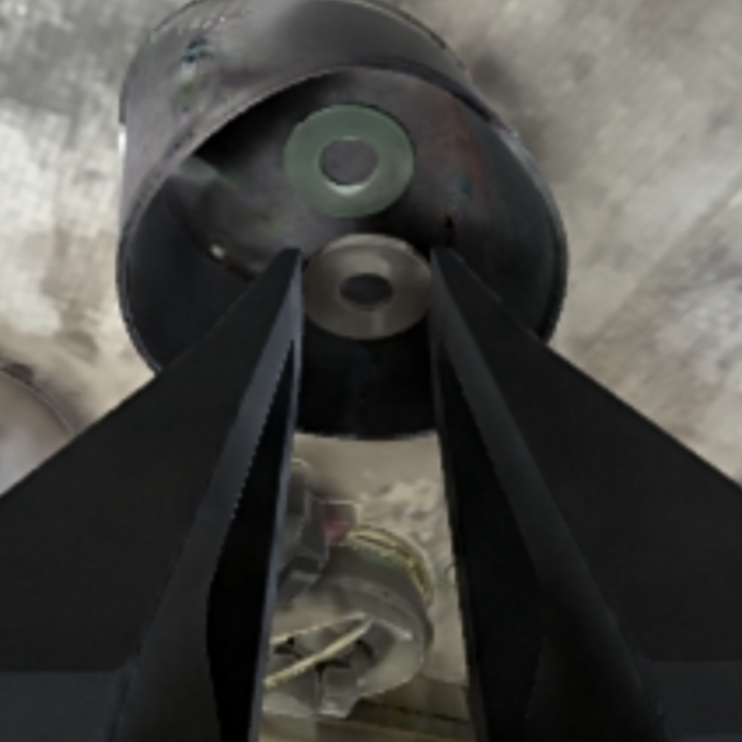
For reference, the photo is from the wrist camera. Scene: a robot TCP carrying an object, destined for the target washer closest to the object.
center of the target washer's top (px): [350, 164]
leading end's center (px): [365, 284]
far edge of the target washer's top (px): [351, 218]
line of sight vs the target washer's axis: 32 degrees
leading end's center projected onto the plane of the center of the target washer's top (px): [362, 203]

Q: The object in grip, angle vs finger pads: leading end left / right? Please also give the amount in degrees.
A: Hard to tell from this view: somewhere between 41 degrees left and 29 degrees right. I'd look again from closer, or from another side.

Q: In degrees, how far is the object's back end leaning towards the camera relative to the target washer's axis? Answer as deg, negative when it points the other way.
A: -5

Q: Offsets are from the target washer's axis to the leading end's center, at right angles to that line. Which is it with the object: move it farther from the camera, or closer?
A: Move it closer to the camera, 10 mm.

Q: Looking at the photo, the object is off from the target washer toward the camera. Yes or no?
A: No
